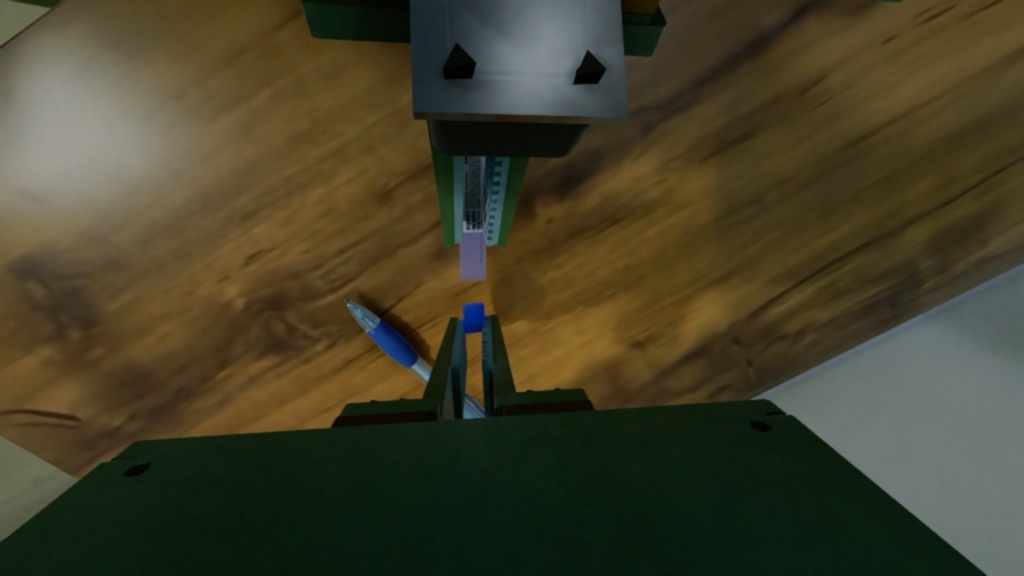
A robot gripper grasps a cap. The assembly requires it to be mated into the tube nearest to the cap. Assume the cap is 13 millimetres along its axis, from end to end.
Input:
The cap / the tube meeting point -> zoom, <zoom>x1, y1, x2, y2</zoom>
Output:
<zoom>430, 250, 530, 350</zoom>
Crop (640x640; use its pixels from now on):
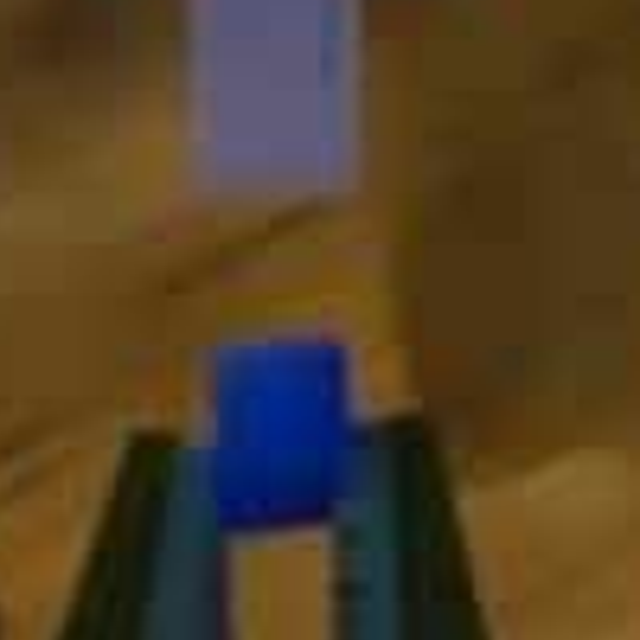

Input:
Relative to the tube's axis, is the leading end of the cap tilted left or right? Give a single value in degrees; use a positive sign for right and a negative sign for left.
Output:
-3

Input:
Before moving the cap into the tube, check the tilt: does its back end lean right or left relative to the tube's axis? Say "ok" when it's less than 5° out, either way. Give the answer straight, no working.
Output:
ok

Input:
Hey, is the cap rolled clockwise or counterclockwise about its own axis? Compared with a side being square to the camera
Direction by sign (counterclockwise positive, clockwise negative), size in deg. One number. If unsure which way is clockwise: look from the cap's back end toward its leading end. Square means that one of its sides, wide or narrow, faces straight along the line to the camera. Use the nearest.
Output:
-8

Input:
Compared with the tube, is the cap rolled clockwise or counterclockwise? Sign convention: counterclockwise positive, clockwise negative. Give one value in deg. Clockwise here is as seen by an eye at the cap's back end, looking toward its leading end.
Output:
-5

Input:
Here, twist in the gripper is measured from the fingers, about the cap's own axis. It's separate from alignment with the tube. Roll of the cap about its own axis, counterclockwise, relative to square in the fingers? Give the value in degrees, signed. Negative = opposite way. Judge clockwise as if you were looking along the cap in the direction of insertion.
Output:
-10

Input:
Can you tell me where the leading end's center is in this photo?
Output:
(276, 348)

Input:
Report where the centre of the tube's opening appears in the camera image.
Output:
(273, 184)

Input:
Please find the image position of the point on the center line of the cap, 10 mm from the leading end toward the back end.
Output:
(284, 482)

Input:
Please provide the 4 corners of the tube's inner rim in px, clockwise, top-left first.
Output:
(201, 174), (342, 170), (347, 193), (203, 198)

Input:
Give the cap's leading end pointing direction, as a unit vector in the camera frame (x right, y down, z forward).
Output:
[-0.02, -0.95, -0.31]

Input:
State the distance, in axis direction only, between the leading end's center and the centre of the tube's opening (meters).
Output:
0.0125 m

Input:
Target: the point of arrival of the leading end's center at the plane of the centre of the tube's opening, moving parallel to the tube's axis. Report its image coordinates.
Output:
(275, 185)

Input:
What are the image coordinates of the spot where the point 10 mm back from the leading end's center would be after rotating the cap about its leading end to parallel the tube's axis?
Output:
(277, 473)

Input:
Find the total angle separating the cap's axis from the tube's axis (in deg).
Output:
9°
